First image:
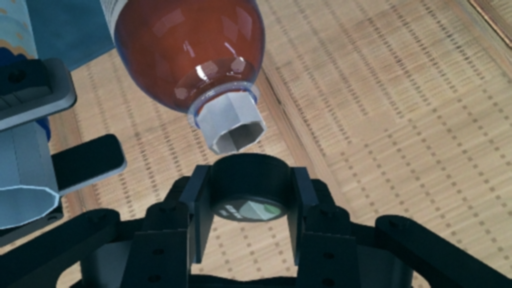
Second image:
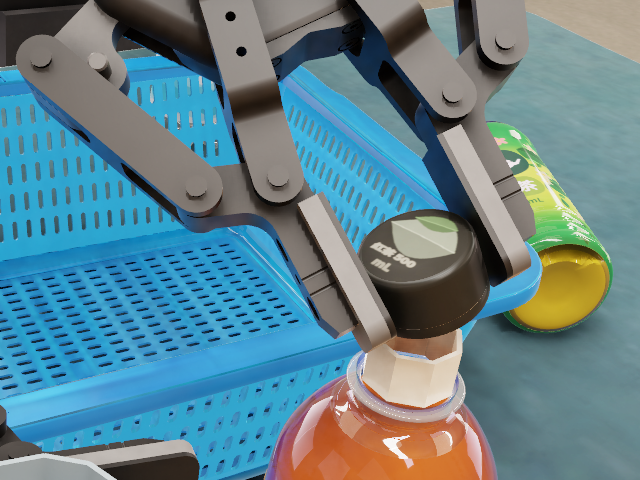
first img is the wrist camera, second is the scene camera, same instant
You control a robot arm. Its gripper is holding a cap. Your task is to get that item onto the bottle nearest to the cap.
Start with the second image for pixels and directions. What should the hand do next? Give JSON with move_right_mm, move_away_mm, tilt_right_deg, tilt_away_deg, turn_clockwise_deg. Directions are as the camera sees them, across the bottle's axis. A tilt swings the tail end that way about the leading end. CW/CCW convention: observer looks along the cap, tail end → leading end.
{"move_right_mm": -0.7, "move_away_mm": 2.1, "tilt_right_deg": 22, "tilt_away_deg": 12, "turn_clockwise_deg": 0}
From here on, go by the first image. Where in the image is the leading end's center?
(250, 169)
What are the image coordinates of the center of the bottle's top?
(239, 138)
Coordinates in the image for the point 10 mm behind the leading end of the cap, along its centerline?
(250, 194)
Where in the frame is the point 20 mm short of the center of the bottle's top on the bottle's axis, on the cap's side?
(259, 182)
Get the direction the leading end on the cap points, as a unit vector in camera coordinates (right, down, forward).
[0.01, -0.88, 0.47]
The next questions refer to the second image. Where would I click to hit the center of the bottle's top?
(417, 333)
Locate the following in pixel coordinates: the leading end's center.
(429, 296)
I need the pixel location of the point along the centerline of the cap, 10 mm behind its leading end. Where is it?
(420, 266)
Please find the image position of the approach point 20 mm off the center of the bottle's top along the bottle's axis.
(432, 269)
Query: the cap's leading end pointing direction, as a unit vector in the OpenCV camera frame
[0.27, 0.76, 0.59]
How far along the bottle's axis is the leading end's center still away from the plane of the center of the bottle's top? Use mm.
13.3 mm
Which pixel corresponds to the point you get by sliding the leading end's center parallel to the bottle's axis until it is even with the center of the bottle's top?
(419, 339)
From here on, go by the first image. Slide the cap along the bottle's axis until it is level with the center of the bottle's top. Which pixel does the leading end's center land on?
(237, 141)
